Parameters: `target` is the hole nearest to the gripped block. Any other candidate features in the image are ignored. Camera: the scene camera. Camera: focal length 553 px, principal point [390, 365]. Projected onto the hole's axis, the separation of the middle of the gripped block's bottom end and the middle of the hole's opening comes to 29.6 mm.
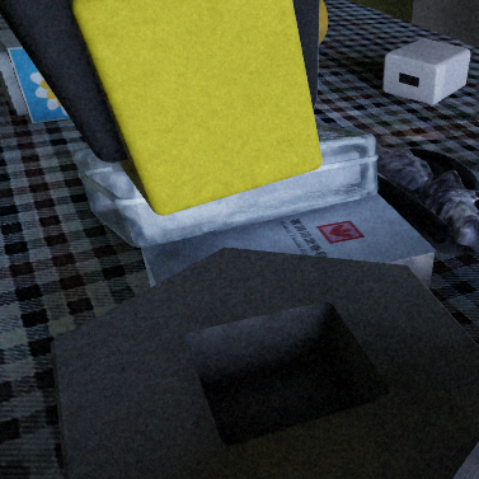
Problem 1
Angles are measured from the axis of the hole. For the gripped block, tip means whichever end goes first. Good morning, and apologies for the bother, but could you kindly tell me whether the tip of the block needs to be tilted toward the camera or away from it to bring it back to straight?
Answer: Away

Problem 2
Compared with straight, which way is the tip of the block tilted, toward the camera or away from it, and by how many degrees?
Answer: Toward the camera, 7°

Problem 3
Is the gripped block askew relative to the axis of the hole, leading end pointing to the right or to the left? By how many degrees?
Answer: Right, 9°

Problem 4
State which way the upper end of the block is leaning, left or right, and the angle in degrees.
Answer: Left, 9 degrees

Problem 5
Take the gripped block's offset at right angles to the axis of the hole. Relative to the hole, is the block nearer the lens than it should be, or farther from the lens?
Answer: Farther

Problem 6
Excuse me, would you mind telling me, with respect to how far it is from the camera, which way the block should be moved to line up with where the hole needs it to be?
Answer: Nearer the camera

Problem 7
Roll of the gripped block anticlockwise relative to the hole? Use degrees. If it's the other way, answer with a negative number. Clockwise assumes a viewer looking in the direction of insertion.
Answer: 5

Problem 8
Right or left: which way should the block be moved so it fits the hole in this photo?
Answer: right

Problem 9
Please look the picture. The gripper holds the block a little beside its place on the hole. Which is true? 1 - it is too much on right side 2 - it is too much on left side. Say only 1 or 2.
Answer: 2
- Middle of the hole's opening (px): [284, 363]
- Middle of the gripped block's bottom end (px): [220, 171]
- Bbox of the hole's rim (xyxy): [183, 300, 393, 447]
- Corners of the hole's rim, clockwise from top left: [183, 333], [329, 300], [393, 394], [223, 447]
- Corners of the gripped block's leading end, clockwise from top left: [123, 173], [266, 134], [327, 169], [157, 221]
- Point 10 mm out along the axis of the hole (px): [281, 321]
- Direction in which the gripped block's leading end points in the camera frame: [0.10, 0.77, 0.63]
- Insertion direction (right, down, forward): [-0.08, 0.72, 0.68]
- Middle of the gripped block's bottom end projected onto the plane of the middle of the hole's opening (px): [239, 310]
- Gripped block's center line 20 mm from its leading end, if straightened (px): [201, 37]
